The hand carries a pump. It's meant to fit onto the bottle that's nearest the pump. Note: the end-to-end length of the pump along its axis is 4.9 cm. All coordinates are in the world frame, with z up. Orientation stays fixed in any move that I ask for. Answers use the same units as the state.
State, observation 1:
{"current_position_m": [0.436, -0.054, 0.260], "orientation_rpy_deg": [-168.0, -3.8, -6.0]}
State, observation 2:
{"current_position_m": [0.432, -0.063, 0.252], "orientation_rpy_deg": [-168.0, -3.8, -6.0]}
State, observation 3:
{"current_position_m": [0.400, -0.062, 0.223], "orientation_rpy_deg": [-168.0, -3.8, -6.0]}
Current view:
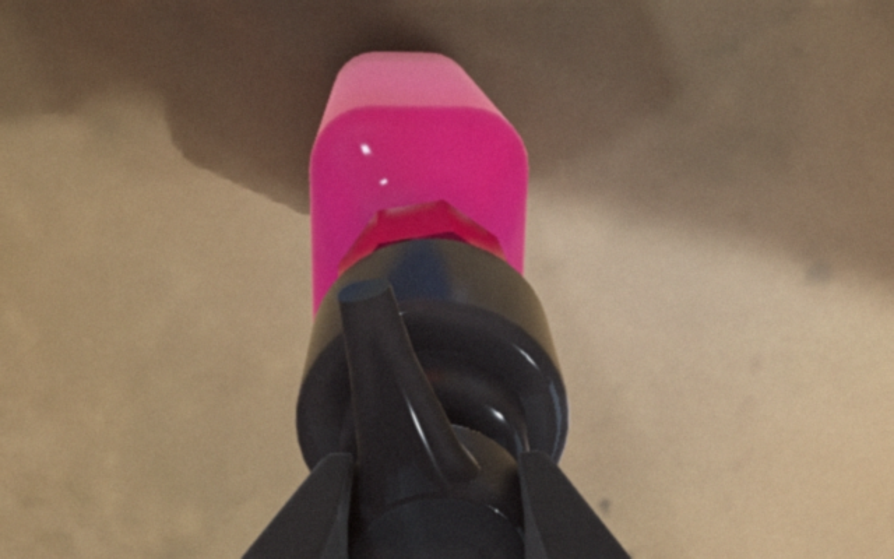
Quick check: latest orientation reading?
[-168.0, -3.8, -6.0]

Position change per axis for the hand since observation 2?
[-0.032, 0.001, -0.029]

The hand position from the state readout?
[0.400, -0.062, 0.223]
